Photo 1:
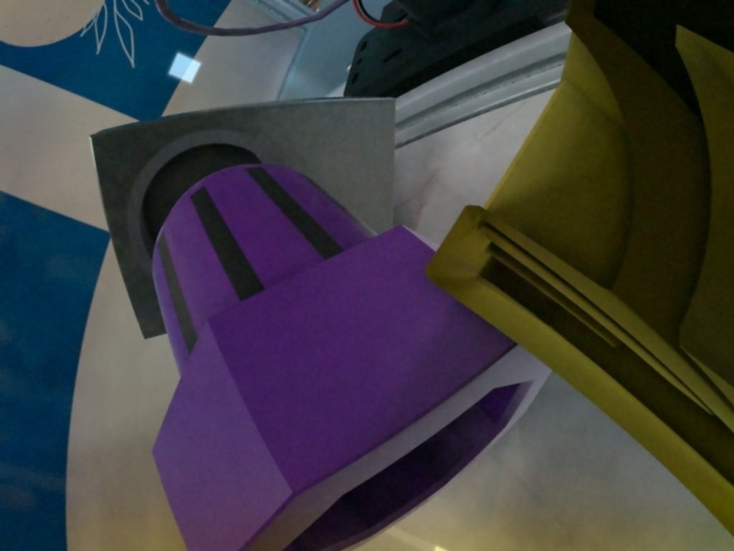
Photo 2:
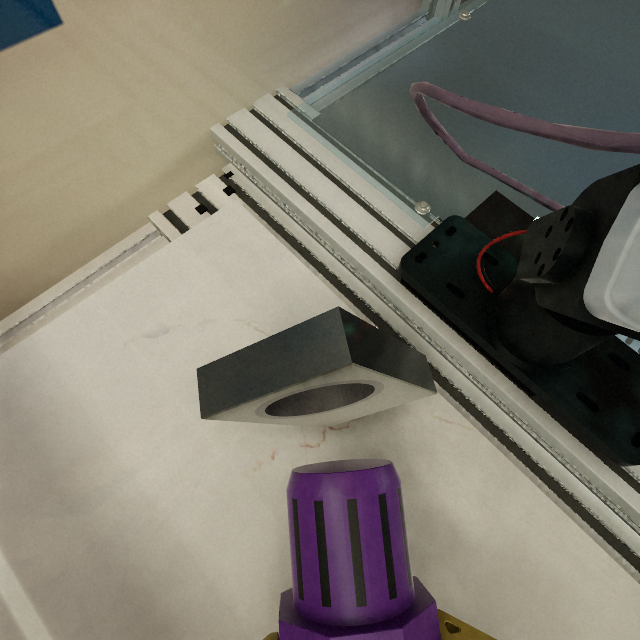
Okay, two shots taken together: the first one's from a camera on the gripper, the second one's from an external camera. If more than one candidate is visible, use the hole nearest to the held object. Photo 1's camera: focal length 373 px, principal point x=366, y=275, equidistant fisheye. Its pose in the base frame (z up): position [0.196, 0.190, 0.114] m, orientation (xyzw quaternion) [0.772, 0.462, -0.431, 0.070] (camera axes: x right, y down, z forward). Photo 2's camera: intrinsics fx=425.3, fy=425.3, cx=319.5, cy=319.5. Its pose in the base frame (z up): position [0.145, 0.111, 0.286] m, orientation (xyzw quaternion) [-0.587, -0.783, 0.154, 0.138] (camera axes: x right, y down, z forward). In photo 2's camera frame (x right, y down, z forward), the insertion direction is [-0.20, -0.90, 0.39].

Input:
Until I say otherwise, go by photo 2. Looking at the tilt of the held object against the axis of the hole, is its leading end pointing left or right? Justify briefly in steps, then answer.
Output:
Leading end at x=341, y=465
50 mm back along its center line: x=352, y=586
If it were straight, that would be at x=367, y=590
The difference has a component of 14.0 px left
At about 2.36 px/mm, that's 14.0 / 2.36 = 5.9 mm
Its tail end leans asin(5.9 / 50) = 7° that way, so its leading end points right
=> right
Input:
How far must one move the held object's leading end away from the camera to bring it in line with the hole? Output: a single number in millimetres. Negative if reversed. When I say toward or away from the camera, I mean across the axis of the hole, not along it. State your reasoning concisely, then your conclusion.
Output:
Photo 2: leading end at x=341, y=465, hole at x=320, y=401
Photo 1: leading end at x=241, y=243, hole at x=215, y=220
Let g be the gap along the axis, d the offset away from photo 2's camera, and s the offset to the right in photo 2
s ≈ 3.7 mm
In photo 2 it looks 30.2 mm out along the axis: 0.98 g + 0.21 d = 30.2
In photo 1 it looks 4.4 mm across the axis (right is positive): 0.76 d + 0.65 s = 4.4
Solving: g = 30.3 mm, d = 2.6 mm
=> -2.6
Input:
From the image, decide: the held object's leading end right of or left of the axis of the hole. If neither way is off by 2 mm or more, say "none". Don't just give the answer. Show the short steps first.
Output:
Leading end at x=341, y=465, hole at x=320, y=401
Gap along the axis ≈ 30.4 mm
Pushed straight in, it lands at x=328, y=400
Its miss has a component of 7.6 px right
Scale that way ≈ 2.07 px/mm
Offset = 7.6 / 2.07 = 3.7 mm
=> right
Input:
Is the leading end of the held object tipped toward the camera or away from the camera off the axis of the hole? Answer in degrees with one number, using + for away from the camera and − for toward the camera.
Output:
-10
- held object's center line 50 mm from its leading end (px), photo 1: x=329, y=378
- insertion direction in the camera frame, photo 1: [-0.48, -0.43, 0.77]
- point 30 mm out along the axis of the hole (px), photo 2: x=333, y=465
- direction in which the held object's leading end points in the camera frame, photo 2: [-0.09, -0.97, 0.22]
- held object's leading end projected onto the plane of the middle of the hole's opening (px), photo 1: x=225, y=212
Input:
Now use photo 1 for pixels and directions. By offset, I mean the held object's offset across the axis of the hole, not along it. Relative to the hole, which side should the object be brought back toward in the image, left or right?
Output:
Left
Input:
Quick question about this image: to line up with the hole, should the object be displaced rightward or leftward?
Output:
It should be displaced leftward.
